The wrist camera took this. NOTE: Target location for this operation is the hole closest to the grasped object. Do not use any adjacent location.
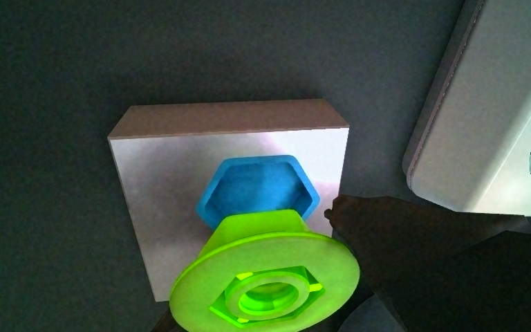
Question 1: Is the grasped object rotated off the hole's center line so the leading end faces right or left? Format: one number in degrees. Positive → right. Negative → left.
-1.4
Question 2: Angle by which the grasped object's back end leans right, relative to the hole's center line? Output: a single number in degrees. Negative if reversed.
1.4
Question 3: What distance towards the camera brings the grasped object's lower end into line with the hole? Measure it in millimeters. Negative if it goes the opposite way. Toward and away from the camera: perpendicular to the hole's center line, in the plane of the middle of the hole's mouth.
2
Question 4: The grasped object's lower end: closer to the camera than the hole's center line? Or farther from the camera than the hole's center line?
farther
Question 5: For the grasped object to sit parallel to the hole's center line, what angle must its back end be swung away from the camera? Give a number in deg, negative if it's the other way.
-7.2
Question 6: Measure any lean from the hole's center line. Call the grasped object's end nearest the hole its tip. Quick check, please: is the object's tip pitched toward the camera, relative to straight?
Yes
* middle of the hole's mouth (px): (259, 205)
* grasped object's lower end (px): (259, 248)
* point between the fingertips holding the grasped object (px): (260, 264)
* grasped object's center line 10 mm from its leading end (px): (267, 290)
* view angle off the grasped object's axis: 53.9°
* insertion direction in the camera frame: [-0.13, -0.51, 0.85]
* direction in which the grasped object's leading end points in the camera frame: [-0.17, -0.61, 0.78]
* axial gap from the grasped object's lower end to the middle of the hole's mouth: 13 mm
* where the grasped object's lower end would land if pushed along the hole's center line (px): (253, 211)
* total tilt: 7.3°
